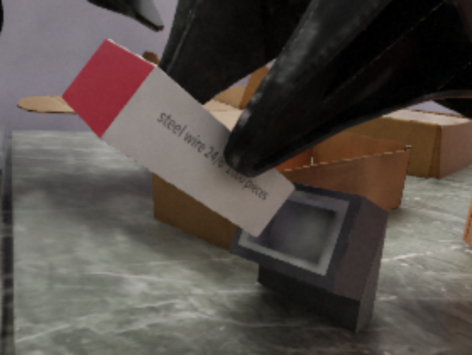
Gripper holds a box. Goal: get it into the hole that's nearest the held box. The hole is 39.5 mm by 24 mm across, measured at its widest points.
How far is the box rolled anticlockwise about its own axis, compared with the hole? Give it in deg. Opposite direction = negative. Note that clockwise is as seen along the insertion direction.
-17
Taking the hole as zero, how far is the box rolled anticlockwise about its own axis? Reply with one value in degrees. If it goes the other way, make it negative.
-17
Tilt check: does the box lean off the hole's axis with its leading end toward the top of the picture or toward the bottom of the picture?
Down
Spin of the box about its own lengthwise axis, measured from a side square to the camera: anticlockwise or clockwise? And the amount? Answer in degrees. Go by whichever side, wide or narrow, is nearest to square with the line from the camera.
1 degree clockwise
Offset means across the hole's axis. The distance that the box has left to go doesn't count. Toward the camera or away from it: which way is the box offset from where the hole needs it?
Away
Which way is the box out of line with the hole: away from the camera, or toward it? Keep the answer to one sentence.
It is out of line away from the camera.
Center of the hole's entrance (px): [289, 224]
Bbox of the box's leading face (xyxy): [206, 149, 296, 238]
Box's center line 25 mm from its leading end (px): [205, 158]
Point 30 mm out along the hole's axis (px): [240, 202]
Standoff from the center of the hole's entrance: 20.6 mm
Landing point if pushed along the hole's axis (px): [279, 205]
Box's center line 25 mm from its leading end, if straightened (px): [200, 167]
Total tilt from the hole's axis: 8 degrees
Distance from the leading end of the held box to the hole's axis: 10.5 mm
